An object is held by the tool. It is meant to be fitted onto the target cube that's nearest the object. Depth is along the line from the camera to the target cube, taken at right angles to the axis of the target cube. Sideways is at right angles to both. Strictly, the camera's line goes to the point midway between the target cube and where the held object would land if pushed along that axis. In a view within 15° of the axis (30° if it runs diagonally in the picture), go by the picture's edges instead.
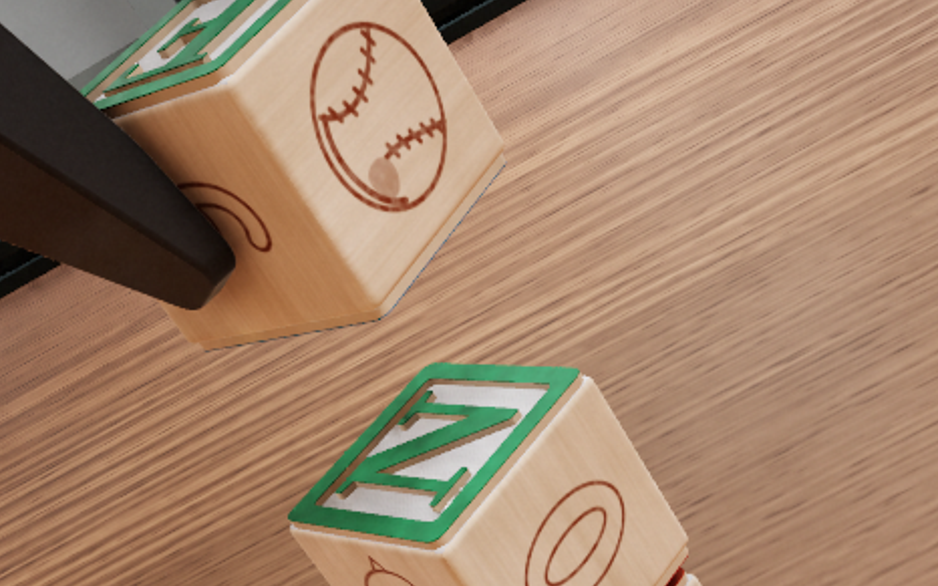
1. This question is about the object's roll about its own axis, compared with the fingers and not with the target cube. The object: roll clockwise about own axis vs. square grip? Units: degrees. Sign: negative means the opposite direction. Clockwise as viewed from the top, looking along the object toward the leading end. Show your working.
Across its leading end, its midline runs from (286, 338) to (417, 180)
Square in the fingers, that would run from (268, 340) to (435, 177)
So it's rolled about 12° anticlockwise
So: -12
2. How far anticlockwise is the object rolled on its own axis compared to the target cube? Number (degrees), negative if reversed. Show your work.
Across its leading end, its midline runs from (286, 338) to (417, 180)
Matched to the target cube, that would run from (269, 340) to (434, 177)
So it's rolled about 11° anticlockwise
So: 11
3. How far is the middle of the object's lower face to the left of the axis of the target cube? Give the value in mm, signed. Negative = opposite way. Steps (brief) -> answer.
Leading end at (355, 255), target cube at (430, 444)
Gap along the axis ≈ 24.9 mm
Pushed straight on, it lands at (466, 422)
Its miss has a component of 41.9 px to the right
Scale that way ≈ 8.55 px/mm
Offset = 41.9 / 8.55 = 4.9 mm
So: -4.9
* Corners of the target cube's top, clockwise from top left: (427, 361), (584, 366), (434, 544), (281, 520)
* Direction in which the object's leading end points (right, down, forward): [0.47, 0.75, 0.46]
